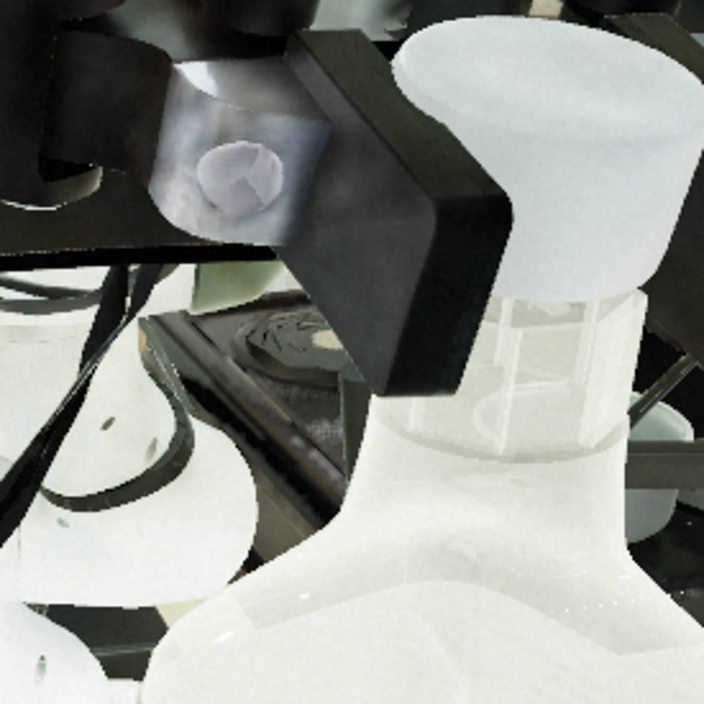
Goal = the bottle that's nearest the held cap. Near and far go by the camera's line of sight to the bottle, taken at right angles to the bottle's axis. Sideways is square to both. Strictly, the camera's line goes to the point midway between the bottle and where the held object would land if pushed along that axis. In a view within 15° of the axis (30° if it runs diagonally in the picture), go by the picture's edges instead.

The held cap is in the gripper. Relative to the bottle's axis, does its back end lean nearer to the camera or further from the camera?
Nearer
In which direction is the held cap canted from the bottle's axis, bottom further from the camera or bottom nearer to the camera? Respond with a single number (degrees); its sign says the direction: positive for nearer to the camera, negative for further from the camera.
-7
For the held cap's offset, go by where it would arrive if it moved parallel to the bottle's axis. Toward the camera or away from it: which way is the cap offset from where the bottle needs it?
Away
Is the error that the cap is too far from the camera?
Yes
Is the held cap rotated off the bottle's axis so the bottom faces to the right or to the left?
Left
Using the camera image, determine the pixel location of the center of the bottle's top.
(516, 287)
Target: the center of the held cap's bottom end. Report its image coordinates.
(506, 227)
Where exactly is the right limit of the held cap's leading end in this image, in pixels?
(661, 256)
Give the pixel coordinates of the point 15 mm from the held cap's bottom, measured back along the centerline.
(547, 91)
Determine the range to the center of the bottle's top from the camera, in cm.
22.3 cm
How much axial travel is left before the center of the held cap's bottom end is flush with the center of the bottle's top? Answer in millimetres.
6 mm
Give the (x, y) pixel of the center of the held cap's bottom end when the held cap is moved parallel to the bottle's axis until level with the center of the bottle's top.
(499, 279)
